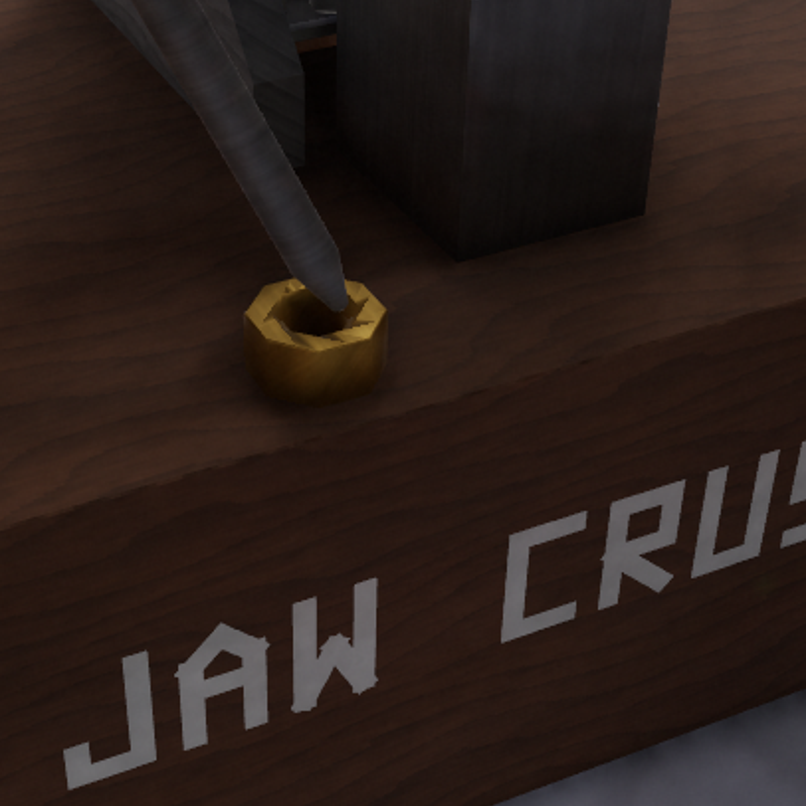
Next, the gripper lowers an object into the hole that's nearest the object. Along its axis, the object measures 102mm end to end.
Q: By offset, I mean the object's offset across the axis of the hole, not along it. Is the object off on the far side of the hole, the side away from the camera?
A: No

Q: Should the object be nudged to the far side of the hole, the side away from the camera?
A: Yes

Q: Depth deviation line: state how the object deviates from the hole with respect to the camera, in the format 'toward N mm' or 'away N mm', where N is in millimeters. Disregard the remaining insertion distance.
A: toward 3.7 mm

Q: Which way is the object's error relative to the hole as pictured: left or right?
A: Right

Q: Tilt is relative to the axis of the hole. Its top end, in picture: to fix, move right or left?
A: right
